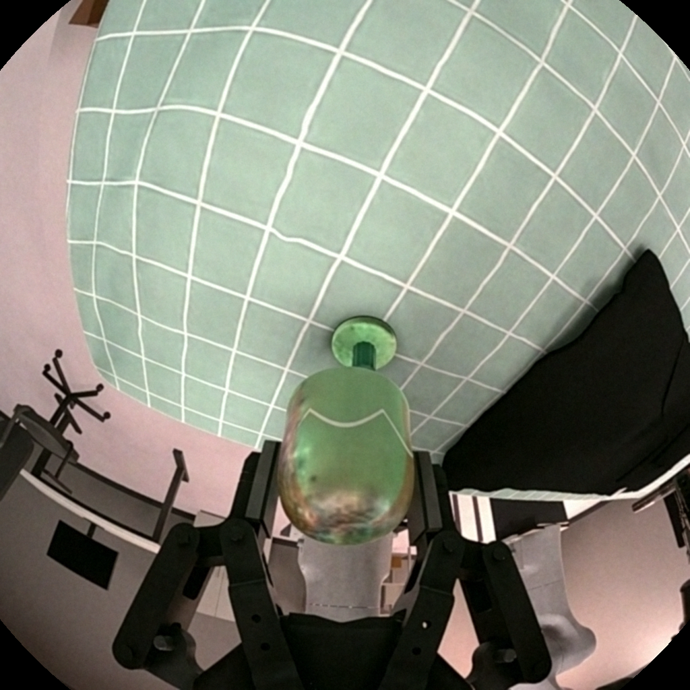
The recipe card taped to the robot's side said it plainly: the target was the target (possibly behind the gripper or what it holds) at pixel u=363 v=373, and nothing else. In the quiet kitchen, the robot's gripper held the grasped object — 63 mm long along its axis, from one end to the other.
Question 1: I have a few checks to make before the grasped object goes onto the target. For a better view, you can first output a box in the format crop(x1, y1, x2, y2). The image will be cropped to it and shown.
crop(280, 330, 480, 530)
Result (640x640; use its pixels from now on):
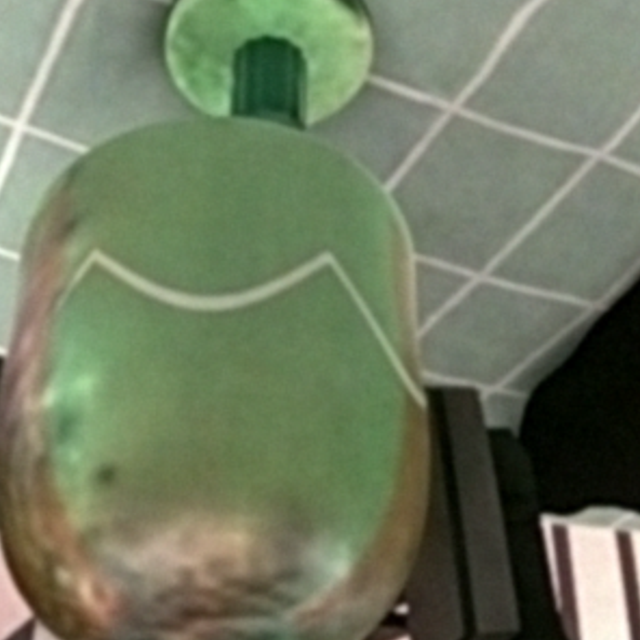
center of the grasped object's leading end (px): (216, 280)
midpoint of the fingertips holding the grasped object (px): (209, 428)
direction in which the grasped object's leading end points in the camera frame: [0.02, -0.45, 0.89]
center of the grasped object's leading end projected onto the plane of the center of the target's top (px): (225, 153)
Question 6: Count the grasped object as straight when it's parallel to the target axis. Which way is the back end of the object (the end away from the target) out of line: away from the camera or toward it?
Toward it
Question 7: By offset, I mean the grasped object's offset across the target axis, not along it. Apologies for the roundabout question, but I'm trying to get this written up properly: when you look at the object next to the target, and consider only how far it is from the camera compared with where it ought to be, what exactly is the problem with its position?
It's too far from the camera
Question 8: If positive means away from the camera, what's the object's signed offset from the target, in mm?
+4 mm
